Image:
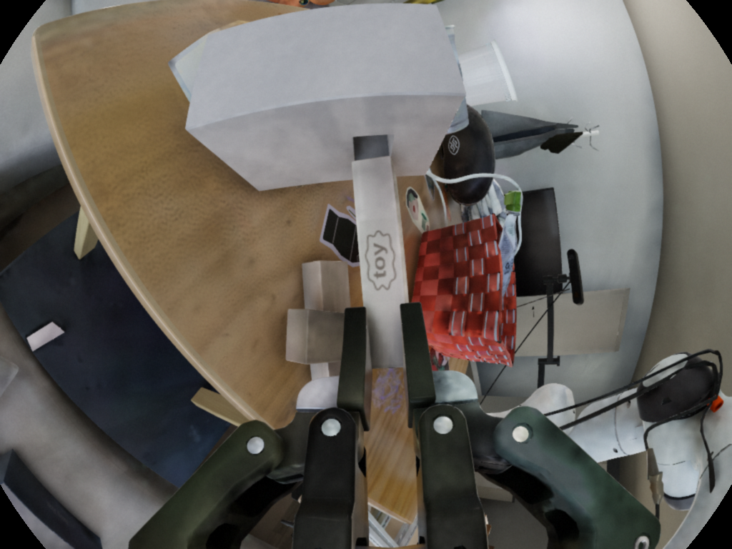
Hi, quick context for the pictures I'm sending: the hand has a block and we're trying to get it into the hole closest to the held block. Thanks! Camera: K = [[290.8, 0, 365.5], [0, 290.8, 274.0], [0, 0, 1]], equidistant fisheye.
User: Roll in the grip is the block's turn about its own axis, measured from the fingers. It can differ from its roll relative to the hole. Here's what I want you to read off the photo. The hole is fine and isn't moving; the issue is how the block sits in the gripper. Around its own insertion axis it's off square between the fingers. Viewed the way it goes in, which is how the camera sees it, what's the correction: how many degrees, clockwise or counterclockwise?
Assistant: 6.3 degrees clockwise
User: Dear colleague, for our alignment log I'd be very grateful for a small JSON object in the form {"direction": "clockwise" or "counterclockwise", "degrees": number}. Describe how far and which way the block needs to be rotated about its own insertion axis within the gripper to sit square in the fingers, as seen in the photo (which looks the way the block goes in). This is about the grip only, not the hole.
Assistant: {"direction": "clockwise", "degrees": 6.3}
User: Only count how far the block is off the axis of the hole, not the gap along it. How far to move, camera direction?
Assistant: 3.1 mm toward the camera.
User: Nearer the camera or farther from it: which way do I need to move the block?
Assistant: Nearer the camera.
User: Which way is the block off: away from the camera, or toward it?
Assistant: away
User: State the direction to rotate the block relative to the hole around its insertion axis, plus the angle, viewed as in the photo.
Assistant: clockwise, 9.6°
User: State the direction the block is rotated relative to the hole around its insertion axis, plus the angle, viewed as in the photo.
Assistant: counterclockwise, 9.6°
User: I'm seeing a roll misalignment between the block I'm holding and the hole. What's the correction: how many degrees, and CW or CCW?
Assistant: 9.6° CW
